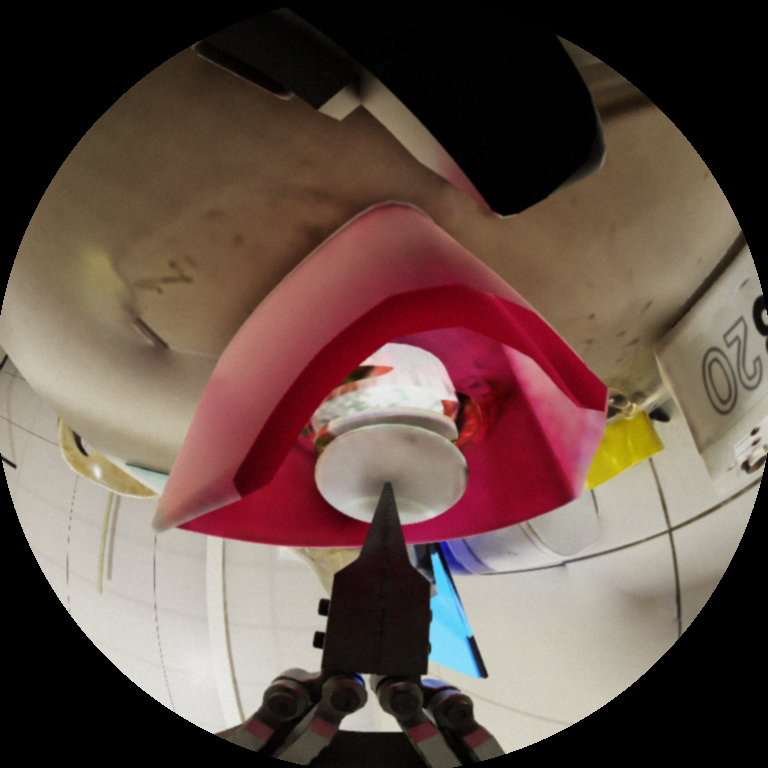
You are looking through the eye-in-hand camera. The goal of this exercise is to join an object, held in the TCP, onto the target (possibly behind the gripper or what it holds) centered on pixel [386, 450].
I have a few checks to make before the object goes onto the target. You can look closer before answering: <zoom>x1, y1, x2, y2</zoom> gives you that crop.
<zoom>270, 300, 550, 580</zoom>
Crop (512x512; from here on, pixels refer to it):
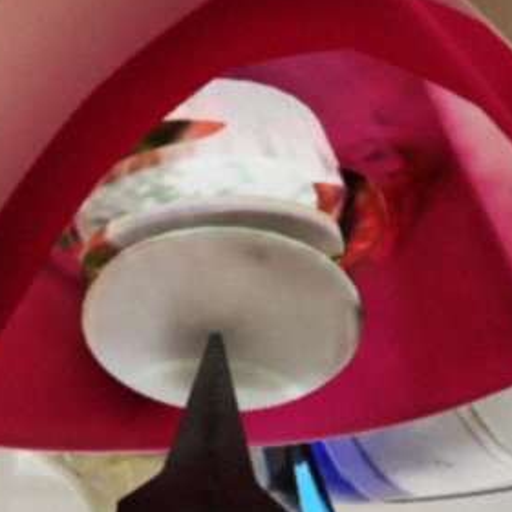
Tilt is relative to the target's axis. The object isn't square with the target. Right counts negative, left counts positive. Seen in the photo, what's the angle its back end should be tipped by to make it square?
-6°
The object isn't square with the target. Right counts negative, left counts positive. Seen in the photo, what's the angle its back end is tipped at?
6°
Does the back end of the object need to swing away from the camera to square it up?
Yes
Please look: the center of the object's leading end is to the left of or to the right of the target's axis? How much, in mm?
right, 1 mm
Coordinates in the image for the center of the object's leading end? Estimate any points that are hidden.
(222, 333)
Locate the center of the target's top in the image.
(213, 276)
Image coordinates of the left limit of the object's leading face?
(87, 332)
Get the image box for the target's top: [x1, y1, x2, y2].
[79, 212, 344, 314]
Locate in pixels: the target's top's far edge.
(217, 313)
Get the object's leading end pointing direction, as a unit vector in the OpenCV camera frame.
[0.04, -0.50, 0.87]
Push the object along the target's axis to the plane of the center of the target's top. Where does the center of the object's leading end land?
(216, 274)
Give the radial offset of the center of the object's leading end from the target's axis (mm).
1 mm
